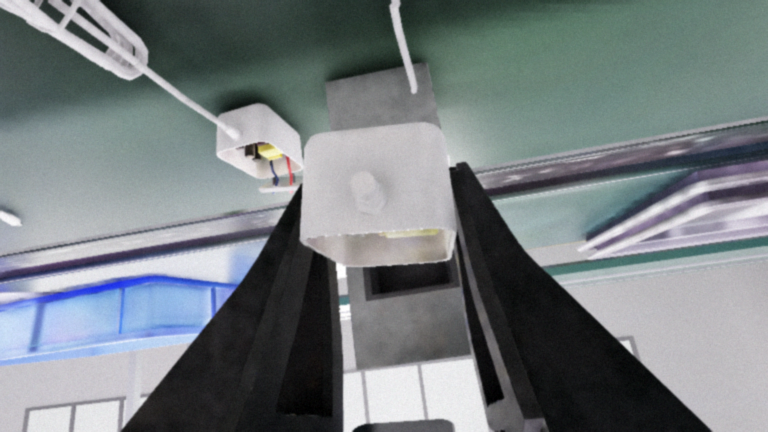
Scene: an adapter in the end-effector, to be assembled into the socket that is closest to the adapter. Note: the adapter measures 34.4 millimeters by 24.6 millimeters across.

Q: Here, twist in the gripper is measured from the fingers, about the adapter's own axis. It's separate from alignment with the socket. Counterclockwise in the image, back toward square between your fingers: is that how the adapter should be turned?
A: Yes
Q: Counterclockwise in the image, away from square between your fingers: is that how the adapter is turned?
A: No
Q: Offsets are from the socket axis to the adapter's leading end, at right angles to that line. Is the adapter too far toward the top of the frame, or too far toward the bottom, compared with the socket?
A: Too far toward the top
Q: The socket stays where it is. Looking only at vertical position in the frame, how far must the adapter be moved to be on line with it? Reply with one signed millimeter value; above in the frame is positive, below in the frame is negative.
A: -2.2 mm
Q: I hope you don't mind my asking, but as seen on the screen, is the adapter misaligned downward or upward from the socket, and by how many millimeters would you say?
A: Upward, 2.2 mm
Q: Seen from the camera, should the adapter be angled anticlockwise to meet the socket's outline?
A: Yes
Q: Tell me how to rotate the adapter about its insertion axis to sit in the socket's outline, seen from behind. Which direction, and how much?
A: Counterclockwise, 6 degrees
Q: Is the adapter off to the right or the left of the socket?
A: It's off to the left.
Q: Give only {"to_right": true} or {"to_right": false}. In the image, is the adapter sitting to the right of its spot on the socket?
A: {"to_right": false}
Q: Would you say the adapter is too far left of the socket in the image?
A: Yes
